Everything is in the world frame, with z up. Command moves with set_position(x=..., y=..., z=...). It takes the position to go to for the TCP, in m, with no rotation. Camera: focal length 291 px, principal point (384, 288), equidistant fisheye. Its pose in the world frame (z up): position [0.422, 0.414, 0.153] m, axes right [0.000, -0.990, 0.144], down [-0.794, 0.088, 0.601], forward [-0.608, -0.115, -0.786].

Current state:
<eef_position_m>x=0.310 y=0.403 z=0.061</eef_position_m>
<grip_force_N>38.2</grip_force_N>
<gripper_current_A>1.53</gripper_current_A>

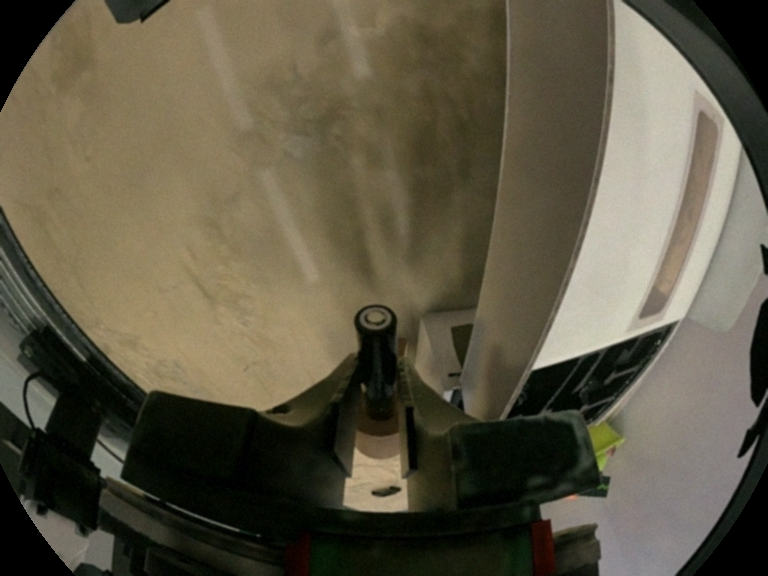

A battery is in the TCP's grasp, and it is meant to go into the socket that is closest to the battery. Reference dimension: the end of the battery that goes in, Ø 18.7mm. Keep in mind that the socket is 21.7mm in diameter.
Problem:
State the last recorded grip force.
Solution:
38.2 N
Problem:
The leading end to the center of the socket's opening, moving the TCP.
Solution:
set_position(x=0.304, y=0.403, z=0.062)
